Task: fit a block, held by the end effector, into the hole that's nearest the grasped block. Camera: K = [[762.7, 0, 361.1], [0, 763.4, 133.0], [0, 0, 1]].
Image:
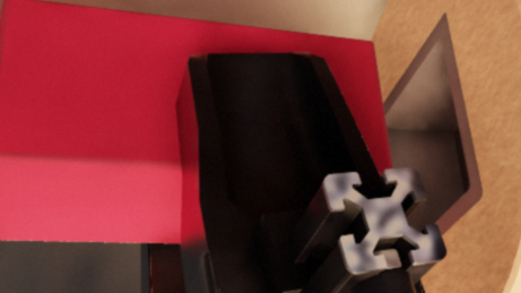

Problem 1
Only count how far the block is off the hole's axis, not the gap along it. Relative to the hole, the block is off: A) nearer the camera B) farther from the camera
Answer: B
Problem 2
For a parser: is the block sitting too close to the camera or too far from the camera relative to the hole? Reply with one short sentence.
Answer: It is too far from the camera.
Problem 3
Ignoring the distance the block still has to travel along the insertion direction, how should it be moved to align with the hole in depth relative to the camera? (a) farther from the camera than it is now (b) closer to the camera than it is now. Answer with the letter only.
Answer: b
